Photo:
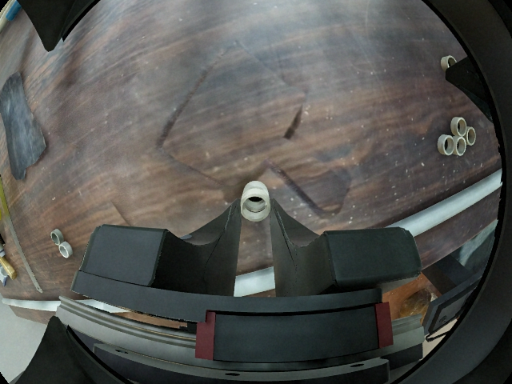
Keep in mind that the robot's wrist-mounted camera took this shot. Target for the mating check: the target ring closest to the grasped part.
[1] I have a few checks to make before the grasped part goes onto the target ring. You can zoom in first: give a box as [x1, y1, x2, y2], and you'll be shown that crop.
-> [200, 130, 300, 230]
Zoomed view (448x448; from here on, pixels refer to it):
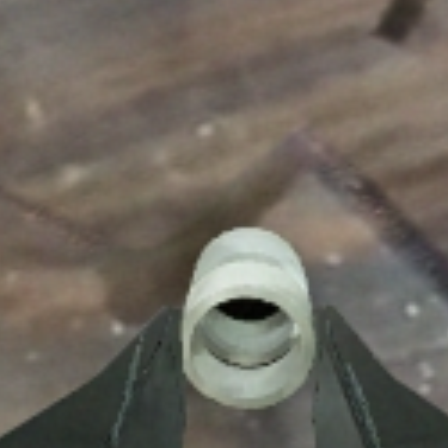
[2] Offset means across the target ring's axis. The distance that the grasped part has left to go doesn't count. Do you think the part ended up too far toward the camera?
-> Yes
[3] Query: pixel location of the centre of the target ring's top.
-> (248, 309)
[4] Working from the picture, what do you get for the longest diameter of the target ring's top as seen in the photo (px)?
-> 123 px
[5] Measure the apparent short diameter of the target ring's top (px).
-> 113 px
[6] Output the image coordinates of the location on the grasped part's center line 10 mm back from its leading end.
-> (246, 347)
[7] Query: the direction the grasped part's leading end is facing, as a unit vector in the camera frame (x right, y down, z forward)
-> [0.03, -0.36, 0.93]
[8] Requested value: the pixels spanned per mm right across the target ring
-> 5.8
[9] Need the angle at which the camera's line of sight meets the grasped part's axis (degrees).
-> 24°
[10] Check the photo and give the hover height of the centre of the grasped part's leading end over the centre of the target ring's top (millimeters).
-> 11 mm
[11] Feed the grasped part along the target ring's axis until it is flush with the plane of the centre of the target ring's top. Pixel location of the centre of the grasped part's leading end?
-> (249, 300)
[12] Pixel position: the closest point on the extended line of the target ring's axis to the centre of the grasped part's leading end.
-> (246, 330)
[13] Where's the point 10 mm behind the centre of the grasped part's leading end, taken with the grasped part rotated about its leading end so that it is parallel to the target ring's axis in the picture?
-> (246, 343)
